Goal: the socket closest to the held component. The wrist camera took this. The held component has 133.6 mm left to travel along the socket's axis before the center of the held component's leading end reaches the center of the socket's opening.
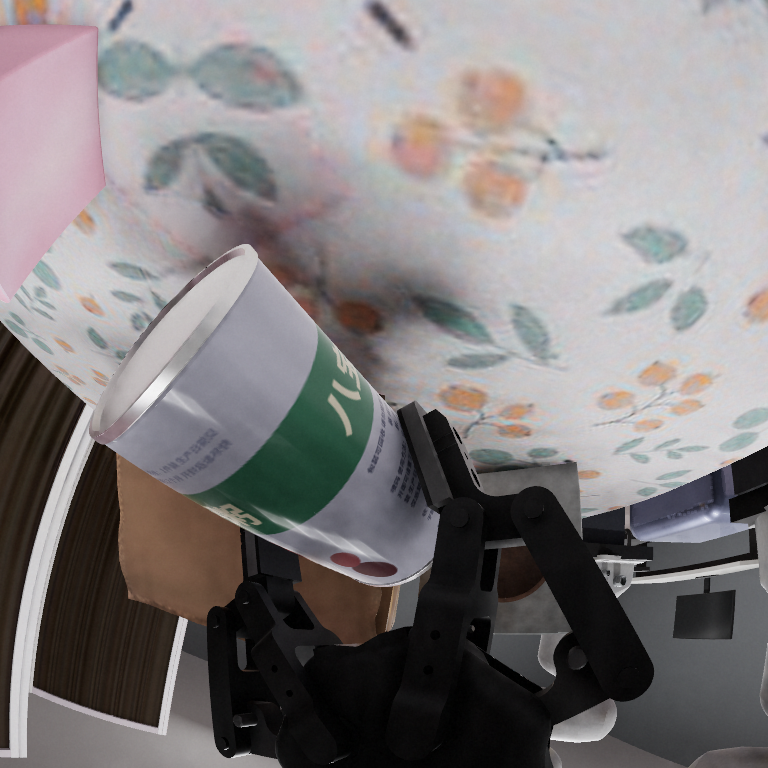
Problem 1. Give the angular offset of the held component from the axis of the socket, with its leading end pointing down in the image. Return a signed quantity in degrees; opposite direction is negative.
+5.0

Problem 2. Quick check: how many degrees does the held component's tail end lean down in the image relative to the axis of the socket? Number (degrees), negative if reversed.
-5.0

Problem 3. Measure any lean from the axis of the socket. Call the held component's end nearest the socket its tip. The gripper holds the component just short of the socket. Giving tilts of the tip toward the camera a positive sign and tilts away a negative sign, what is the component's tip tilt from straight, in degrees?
+5.8°

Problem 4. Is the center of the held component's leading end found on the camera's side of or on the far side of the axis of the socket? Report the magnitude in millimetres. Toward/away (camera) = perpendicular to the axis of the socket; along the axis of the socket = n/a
far side, 18.4 mm

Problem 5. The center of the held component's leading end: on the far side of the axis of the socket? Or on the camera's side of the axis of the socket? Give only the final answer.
far side
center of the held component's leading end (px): (390, 515)
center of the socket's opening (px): (505, 551)
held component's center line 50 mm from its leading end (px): (317, 463)
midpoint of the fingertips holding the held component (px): (335, 462)
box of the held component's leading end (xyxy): [332, 452, 459, 586]
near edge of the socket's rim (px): (546, 570)
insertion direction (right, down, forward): [0.48, 0.51, 0.71]
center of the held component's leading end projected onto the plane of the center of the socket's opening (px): (476, 554)
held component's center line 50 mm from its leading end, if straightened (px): (319, 479)
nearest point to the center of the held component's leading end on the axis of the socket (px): (436, 511)
